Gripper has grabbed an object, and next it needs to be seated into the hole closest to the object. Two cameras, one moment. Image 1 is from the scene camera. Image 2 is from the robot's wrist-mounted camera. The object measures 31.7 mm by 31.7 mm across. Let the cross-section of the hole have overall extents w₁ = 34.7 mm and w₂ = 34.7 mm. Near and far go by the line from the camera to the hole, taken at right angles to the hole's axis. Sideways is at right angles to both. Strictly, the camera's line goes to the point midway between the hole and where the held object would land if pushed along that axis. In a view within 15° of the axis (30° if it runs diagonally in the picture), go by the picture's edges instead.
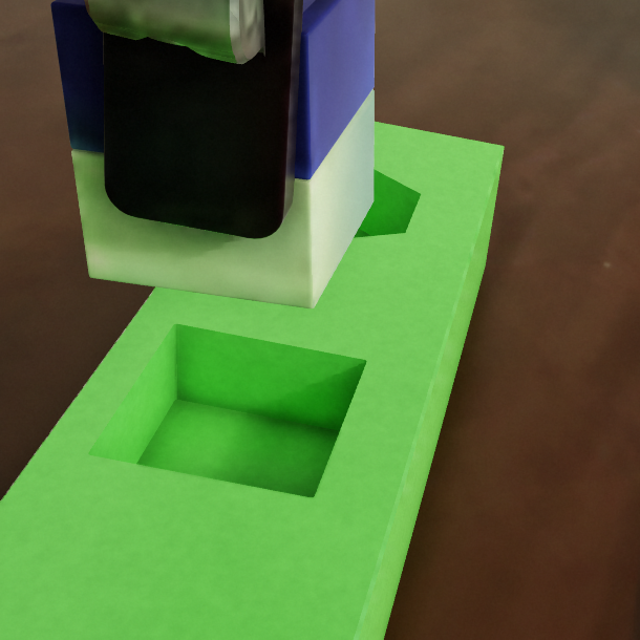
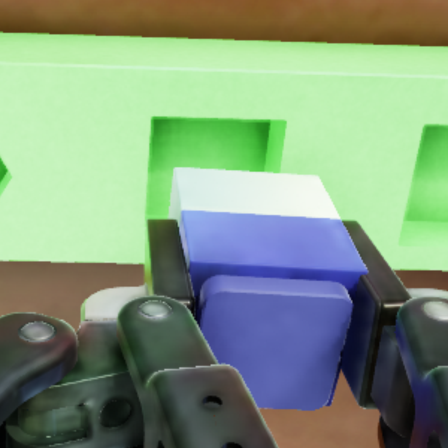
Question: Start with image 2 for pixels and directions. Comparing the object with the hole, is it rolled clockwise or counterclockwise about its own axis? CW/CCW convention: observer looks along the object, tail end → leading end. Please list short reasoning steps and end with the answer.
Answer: Across its leading end, its midline runs from (166, 229) to (304, 238)
Matched to the hole, that would run from (166, 231) to (305, 236)
So it's rolled about 2° clockwise
Final answer: clockwise
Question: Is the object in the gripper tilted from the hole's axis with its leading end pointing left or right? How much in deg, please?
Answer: right, 3°
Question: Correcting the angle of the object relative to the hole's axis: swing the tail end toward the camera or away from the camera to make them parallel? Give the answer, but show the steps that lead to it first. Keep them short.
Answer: If it were straight, the object would be seen about 27° from end-on
It's seen about 31° from end-on
Its tail end leans 31 - 27 = 4° away from the camera, so its leading end points toward the camera
Final answer: toward
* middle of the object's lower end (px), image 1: (241, 237)
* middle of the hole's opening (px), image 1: (238, 403)
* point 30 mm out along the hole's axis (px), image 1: (242, 249)
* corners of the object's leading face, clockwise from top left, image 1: (181, 176), (374, 202), (313, 310), (88, 278)
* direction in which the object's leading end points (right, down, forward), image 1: [-0.08, 0.86, 0.50]
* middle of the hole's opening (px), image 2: (213, 182)
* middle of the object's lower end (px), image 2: (235, 234)
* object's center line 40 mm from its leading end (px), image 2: (265, 341)
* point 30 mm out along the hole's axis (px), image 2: (230, 229)
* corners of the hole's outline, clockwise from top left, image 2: (151, 116), (287, 120), (270, 243), (143, 240)
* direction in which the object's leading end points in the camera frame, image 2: [0.00, -0.51, 0.86]
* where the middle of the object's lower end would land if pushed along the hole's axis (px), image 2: (215, 181)
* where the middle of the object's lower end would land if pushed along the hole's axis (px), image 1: (237, 406)
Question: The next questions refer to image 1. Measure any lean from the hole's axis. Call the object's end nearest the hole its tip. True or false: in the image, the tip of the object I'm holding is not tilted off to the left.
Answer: True
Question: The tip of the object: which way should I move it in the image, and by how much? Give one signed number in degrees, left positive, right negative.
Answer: 4°
